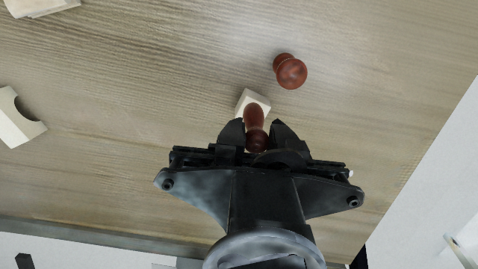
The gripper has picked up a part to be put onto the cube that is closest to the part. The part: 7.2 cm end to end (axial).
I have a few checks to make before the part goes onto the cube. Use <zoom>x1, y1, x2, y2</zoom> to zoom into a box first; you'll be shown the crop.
<zoom>200, 60, 310, 170</zoom>
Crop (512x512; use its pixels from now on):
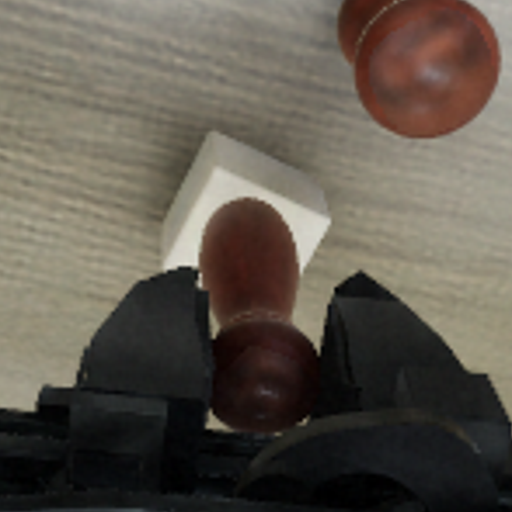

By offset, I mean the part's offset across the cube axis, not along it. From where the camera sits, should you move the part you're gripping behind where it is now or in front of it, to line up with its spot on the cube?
Behind

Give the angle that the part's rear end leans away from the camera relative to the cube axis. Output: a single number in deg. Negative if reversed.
-3

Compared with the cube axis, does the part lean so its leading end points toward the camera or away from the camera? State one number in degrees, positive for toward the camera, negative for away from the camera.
-3
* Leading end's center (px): [245, 236]
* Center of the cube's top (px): [245, 246]
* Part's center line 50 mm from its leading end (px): [256, 338]
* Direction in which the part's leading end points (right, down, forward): [0.02, -0.42, 0.91]
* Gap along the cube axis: 27.5 mm
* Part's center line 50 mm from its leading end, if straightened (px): [258, 351]
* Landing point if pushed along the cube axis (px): [240, 190]
